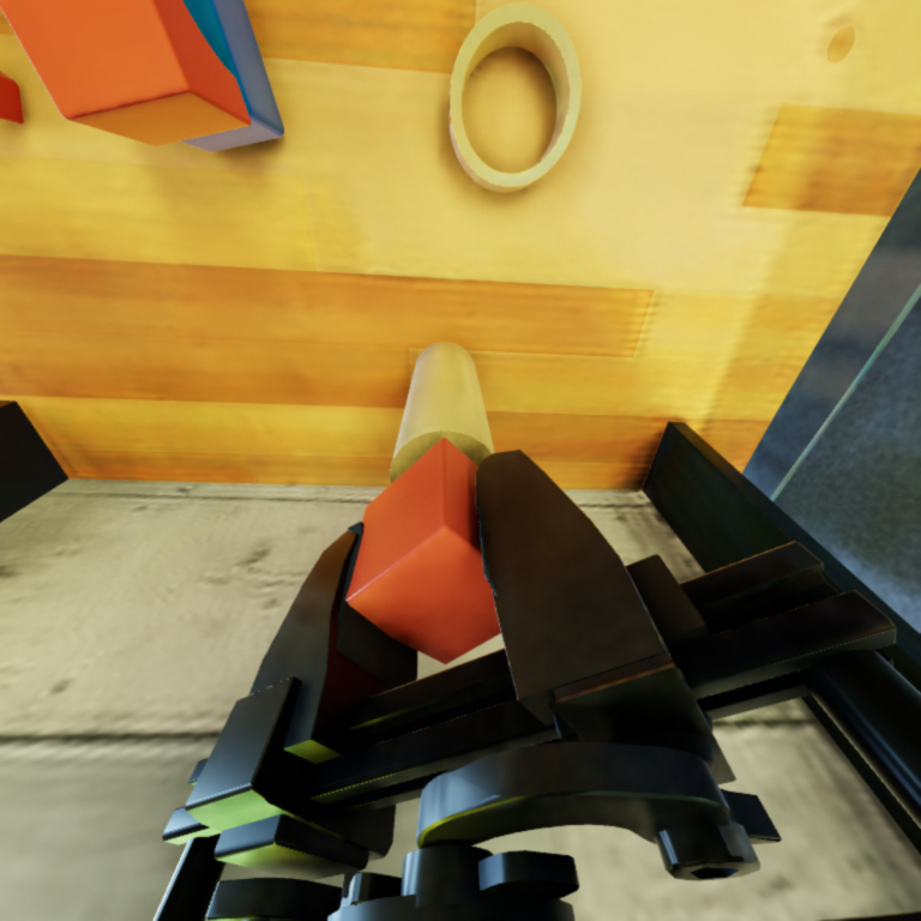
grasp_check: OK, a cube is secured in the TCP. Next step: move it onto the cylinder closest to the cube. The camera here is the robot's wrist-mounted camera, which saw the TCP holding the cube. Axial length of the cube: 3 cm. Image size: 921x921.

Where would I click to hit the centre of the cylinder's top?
(444, 479)
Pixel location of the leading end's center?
(445, 505)
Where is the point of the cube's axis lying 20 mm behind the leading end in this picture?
(444, 564)
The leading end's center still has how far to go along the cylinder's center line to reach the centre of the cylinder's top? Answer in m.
0.0047 m
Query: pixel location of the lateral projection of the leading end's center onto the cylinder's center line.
(444, 489)
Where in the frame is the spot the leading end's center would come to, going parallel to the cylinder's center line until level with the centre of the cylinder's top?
(445, 494)
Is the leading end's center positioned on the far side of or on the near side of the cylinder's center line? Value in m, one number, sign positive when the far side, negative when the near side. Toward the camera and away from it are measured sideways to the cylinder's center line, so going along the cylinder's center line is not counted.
0.0051
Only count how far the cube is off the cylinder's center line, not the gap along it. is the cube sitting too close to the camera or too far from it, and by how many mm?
too far from the camera, 5.1 mm
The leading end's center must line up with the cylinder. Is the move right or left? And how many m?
0.0002 m left
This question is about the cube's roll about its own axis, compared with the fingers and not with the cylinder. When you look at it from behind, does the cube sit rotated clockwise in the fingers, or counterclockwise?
counterclockwise
